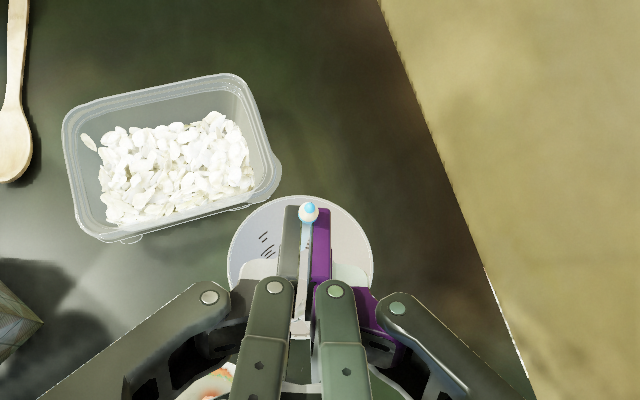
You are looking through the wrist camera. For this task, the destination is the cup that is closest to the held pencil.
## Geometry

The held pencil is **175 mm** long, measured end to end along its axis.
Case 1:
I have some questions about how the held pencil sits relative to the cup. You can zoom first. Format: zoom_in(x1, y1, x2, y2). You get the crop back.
zoom_in(130, 80, 450, 400)
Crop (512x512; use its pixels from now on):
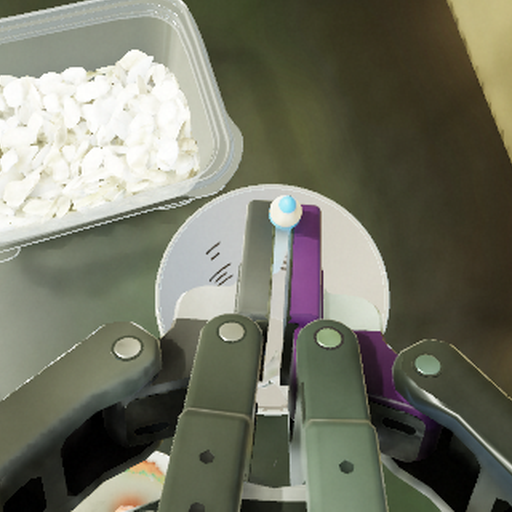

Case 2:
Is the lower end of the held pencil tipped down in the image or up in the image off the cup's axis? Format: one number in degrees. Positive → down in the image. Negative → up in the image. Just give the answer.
-12

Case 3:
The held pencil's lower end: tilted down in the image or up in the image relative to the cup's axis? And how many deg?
Up, 12°

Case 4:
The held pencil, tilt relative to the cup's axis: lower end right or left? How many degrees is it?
Right, 1°

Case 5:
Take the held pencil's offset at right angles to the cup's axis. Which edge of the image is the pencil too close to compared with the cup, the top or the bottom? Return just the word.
top

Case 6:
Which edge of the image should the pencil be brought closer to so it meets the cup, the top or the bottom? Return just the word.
bottom
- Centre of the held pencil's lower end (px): [272, 265]
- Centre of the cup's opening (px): [273, 293]
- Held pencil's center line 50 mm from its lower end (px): [275, 255]
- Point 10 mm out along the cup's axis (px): [274, 287]
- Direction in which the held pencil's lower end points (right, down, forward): [-0.06, 0.16, 0.98]

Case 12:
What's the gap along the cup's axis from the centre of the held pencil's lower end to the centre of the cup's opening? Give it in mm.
Can't tell exactly when looking along the axis: probably 0 to 26 mm. A look from the side would help.
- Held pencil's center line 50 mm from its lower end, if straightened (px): [276, 227]
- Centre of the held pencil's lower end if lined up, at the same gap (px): [274, 288]
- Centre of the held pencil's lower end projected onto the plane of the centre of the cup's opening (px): [271, 270]
